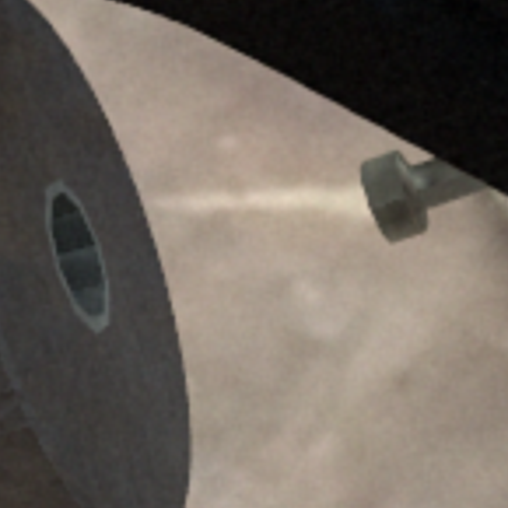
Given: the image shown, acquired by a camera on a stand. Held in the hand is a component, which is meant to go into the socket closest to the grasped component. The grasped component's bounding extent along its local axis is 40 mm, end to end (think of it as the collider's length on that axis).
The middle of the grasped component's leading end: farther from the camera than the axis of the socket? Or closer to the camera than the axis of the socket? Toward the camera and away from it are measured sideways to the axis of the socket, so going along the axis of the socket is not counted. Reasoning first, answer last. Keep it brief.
Leading end at (375, 203), socket at (78, 255)
Gap along the axis ≈ 21.0 mm
Pushed straight in, it lands at (110, 281)
Its miss has a component of 23.2 px farther from the camera
Scale that way ≈ 3.86 px/mm
Offset = 23.2 / 3.86 = 6.0 mm
Final answer: Farther
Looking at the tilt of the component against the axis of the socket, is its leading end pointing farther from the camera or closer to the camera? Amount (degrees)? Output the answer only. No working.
0 deg
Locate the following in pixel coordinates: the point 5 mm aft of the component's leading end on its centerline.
(440, 180)
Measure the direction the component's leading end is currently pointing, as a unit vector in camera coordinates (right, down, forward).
[-0.86, 0.35, 0.37]
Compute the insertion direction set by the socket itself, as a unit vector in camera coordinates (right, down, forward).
[-0.88, 0.31, 0.37]
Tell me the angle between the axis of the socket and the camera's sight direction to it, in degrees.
73 deg
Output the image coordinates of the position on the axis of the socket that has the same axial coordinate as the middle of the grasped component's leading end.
(349, 173)
